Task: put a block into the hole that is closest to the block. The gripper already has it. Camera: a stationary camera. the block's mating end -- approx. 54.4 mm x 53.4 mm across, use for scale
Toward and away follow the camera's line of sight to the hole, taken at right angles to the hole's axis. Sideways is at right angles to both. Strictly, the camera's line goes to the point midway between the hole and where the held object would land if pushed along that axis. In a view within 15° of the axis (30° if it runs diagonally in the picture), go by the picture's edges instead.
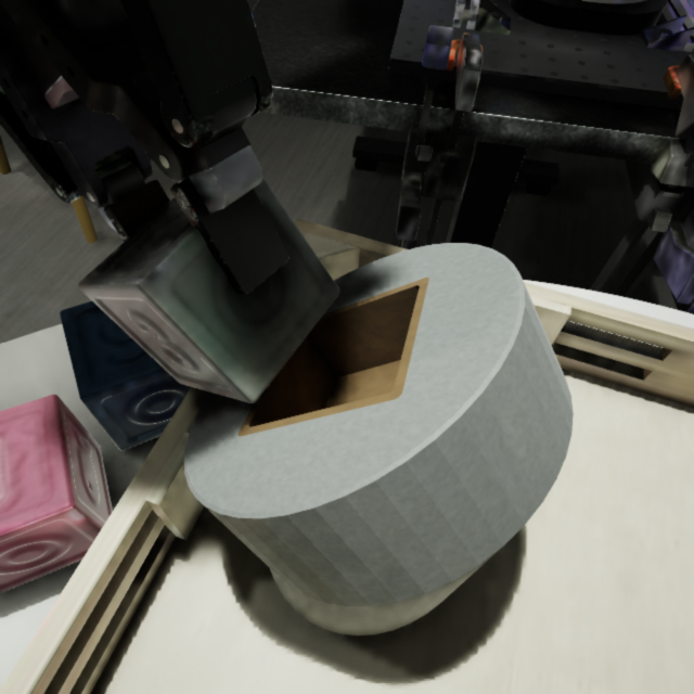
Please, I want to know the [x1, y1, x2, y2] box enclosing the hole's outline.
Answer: [247, 284, 420, 428]
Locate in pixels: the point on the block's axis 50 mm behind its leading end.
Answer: [169, 237]
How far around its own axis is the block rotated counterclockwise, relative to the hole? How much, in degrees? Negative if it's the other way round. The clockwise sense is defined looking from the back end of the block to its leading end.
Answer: -25
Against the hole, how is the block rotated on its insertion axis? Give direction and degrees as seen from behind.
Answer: Clockwise 25°
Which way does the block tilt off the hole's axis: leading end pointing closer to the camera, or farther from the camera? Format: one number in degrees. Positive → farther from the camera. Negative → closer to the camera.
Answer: 6
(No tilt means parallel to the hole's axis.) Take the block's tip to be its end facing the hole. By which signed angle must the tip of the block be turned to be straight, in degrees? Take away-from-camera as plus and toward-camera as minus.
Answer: -6°
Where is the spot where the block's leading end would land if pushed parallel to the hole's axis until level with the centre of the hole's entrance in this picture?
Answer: [274, 360]
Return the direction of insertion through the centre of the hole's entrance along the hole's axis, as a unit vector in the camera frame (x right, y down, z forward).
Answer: [0.50, 0.73, 0.46]
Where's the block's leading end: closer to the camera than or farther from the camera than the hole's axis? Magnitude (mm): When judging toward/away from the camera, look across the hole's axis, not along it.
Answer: farther, 27.5 mm
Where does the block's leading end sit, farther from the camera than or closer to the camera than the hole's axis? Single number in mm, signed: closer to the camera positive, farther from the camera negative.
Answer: -27.5
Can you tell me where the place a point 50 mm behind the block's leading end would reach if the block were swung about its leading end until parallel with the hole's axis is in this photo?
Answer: [173, 231]
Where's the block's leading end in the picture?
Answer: [258, 340]
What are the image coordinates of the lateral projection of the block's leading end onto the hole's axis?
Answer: [321, 330]
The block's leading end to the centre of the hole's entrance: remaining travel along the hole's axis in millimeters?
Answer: 10.6 mm
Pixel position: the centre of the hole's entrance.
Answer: [337, 353]
